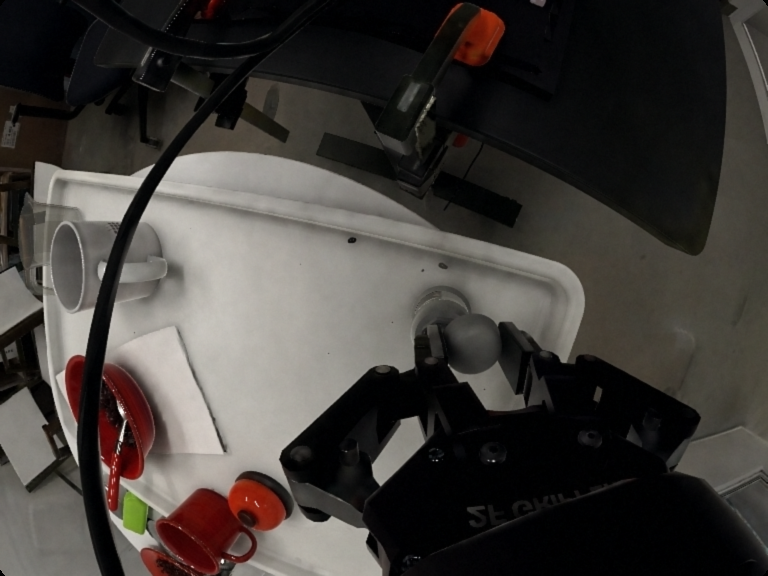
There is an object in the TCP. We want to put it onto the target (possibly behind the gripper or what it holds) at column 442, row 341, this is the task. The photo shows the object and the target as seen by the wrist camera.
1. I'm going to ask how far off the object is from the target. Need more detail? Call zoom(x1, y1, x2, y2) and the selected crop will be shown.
zoom(400, 300, 550, 450)
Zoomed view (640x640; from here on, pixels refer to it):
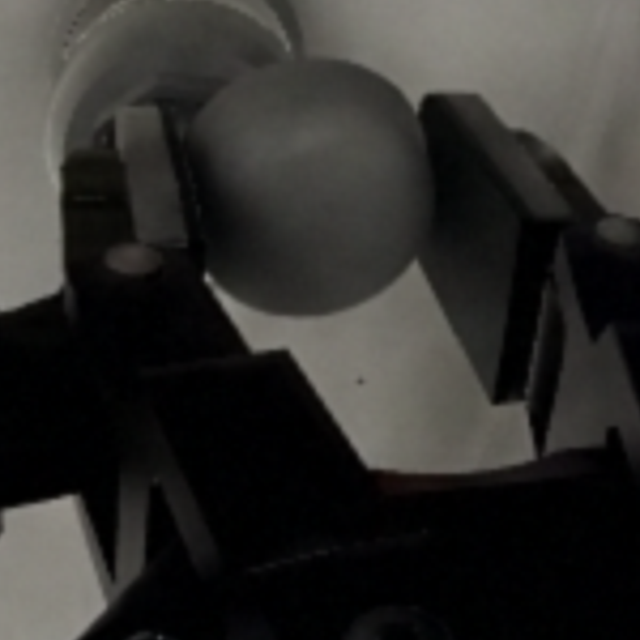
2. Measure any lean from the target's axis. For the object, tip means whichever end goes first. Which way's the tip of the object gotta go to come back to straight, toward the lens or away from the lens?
Away
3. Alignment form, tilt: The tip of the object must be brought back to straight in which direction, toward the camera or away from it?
The tip must be brought back 15° away from the camera.
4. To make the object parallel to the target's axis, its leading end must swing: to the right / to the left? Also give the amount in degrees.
right, 3°
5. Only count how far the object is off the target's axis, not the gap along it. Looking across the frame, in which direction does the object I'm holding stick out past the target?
To the right.
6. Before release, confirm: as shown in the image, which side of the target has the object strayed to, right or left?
Right
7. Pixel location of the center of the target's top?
(180, 178)
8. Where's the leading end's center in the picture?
(301, 174)
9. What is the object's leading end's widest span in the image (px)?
259 px
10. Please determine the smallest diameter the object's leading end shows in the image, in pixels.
215 px
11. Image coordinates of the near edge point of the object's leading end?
(286, 60)
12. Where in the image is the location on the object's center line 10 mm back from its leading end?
(316, 219)
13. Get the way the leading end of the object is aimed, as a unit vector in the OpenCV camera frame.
[0.05, -0.38, 0.92]
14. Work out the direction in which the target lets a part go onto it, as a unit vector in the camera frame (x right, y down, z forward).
[0.16, -0.13, 0.98]
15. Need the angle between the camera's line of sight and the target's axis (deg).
17°
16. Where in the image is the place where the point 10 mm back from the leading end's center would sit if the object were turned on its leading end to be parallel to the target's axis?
(308, 199)
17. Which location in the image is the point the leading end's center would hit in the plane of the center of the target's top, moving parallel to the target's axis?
(294, 154)
